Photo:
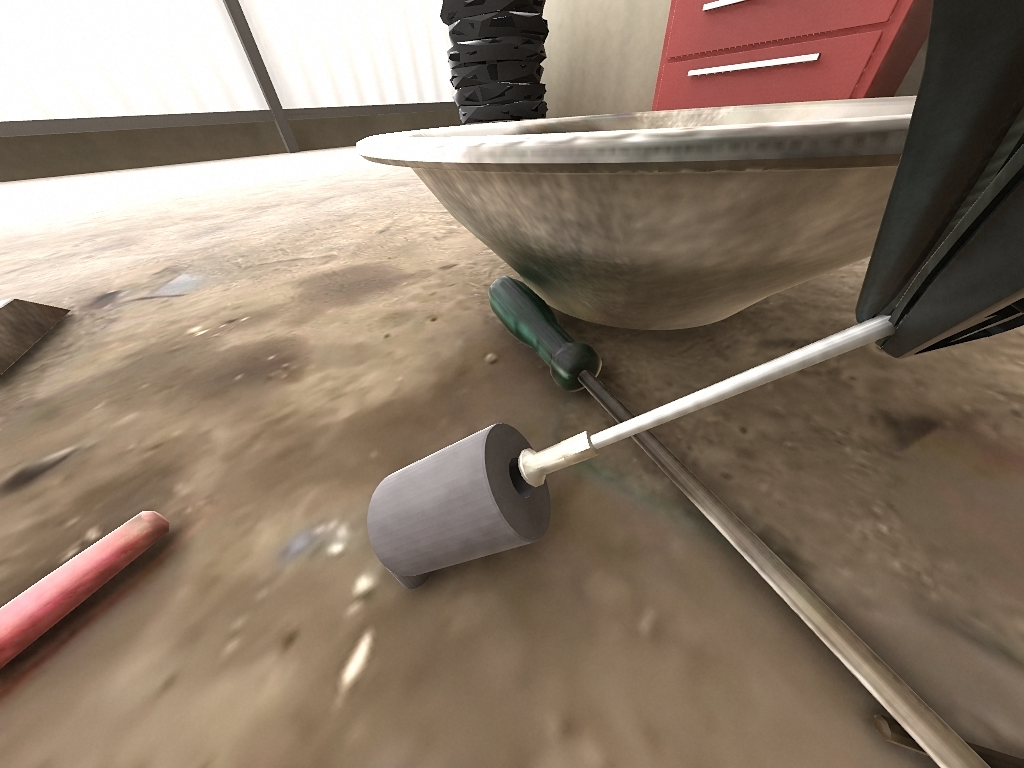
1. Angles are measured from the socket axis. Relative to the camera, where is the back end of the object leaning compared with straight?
Toward the camera

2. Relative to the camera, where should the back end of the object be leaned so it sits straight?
Away from the camera

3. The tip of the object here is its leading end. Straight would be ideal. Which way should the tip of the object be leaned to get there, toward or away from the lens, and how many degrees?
Toward the lens, 6°

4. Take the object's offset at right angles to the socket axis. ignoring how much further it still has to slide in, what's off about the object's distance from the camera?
it's too close

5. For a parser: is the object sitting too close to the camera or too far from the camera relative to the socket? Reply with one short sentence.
It is too close to the camera.

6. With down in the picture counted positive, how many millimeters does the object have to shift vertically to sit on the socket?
1 mm
